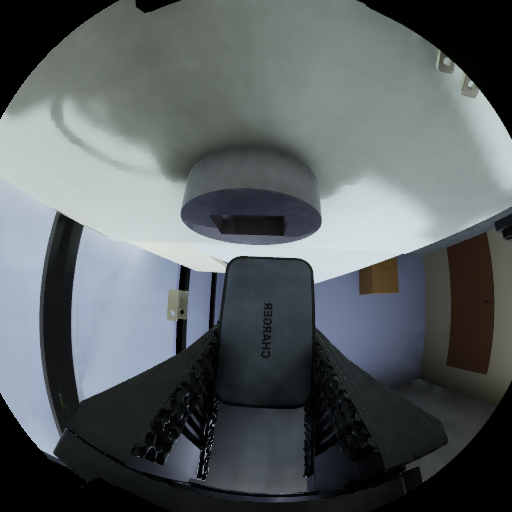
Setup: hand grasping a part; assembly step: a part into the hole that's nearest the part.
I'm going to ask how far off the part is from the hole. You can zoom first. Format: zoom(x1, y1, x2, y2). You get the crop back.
zoom(100, 100, 410, 410)
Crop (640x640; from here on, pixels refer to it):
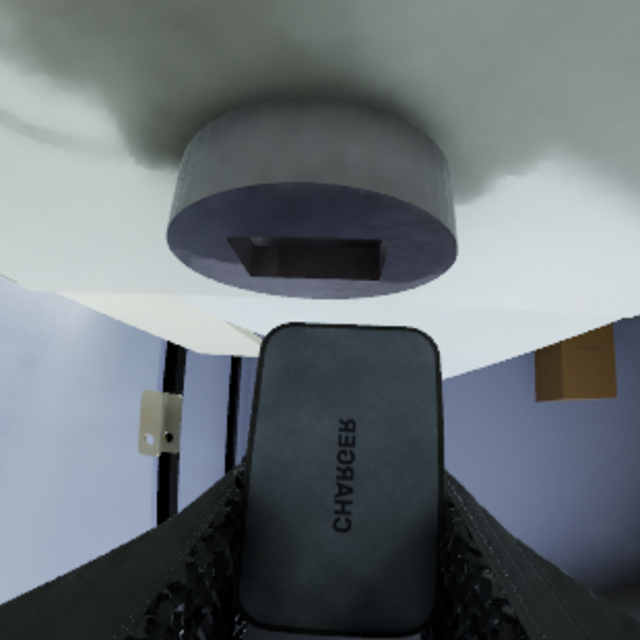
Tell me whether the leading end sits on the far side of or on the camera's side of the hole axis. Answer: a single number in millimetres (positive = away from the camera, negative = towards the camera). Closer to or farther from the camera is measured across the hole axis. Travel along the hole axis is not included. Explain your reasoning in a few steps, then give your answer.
Leading end at (349, 349), hole at (311, 260)
Gap along the axis ≈ 27.2 mm
Pushed straight in, it lands at (352, 250)
Its miss has a component of 12.4 px towards the camera
Scale that way ≈ 1.32 px/mm
Offset = 12.4 / 1.32 = 9.4 mm
Answer: -9.4
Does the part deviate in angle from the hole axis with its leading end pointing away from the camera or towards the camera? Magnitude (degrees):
Away, 15 degrees
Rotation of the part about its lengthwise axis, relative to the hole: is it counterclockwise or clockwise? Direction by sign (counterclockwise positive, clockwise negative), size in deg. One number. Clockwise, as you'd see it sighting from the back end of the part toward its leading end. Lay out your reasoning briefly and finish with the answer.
Across its leading end, its midline runs from (284, 346) to (415, 351)
Matched to the hole, that would run from (284, 346) to (415, 352)
So it's rolled about 1° counterclockwise
Answer: 1
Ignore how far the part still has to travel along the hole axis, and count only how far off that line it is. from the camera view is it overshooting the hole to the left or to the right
to the right
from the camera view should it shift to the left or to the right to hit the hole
to the left
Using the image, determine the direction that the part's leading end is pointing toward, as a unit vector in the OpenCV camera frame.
[0.06, -0.88, 0.47]
